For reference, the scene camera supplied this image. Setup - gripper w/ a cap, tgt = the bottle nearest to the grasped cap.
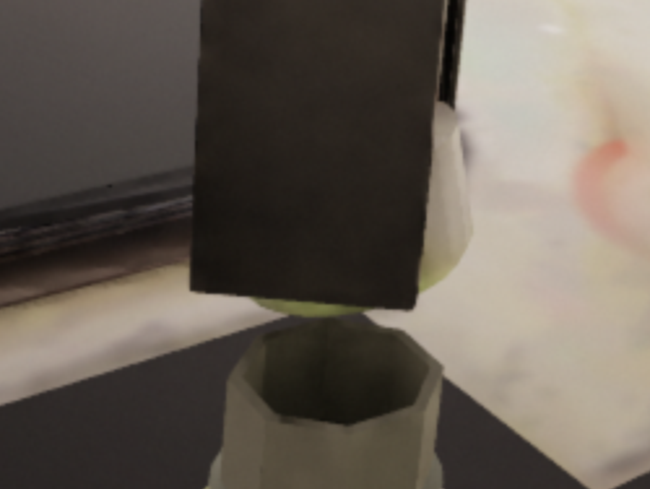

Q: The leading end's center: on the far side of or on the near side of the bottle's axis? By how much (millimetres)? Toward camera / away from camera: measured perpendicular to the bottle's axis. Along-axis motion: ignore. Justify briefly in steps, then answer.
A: Leading end at (354, 261), bottle at (339, 372)
Gap along the axis ≈ 6.0 mm
Pushed straight on, it lands at (349, 306)
Its miss has a component of 66.1 px to the far side
Scale that way ≈ 4.59 px/mm
Offset = 66.1 / 4.59 = 14.4 mm
=> 14.4 mm to the far side
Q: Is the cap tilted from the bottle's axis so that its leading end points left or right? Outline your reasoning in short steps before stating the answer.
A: Leading end at (354, 261)
10 mm back along its center line: (344, 184)
If it were straight, that would be at (361, 185)
The difference has a component of 17.4 px left
At about 8.65 px/mm, that's 17.4 / 8.65 = 2.0 mm
Its back end leans asin(2.0 / 10) = 12° that way, so its leading end points right
=> Right
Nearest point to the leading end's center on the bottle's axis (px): (344, 324)
